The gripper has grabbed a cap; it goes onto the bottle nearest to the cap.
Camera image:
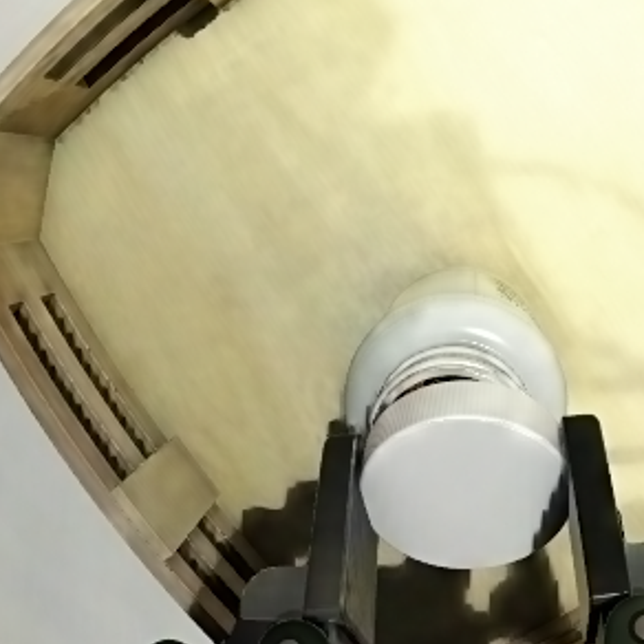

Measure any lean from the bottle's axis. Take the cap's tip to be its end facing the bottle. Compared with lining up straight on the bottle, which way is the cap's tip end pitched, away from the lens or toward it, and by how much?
Toward the lens, 18°
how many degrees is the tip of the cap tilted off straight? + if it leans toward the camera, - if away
+18°
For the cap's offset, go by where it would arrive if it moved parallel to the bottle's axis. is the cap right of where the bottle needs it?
yes
